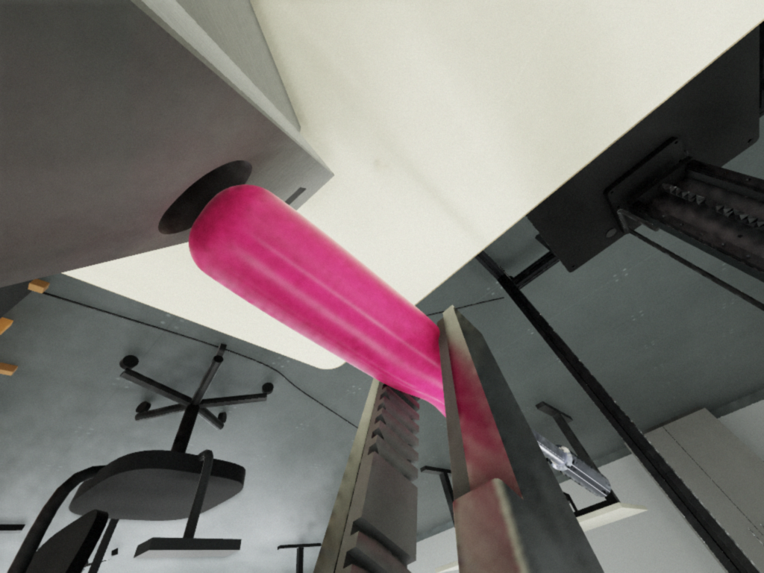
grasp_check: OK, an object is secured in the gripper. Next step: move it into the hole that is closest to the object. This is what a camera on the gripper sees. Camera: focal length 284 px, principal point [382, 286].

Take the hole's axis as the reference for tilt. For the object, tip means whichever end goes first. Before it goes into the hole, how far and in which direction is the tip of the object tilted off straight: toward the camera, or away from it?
4° toward the camera

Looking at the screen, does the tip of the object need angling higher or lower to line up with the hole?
Higher

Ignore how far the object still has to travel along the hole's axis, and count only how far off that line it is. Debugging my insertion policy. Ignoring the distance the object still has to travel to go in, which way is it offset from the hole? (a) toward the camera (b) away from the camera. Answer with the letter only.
a

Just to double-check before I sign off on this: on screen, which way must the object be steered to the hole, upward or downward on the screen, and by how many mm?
Upward, 1.9 mm

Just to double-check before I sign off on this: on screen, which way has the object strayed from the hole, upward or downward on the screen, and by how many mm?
Downward, 1.9 mm

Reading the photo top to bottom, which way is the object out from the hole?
Toward the bottom
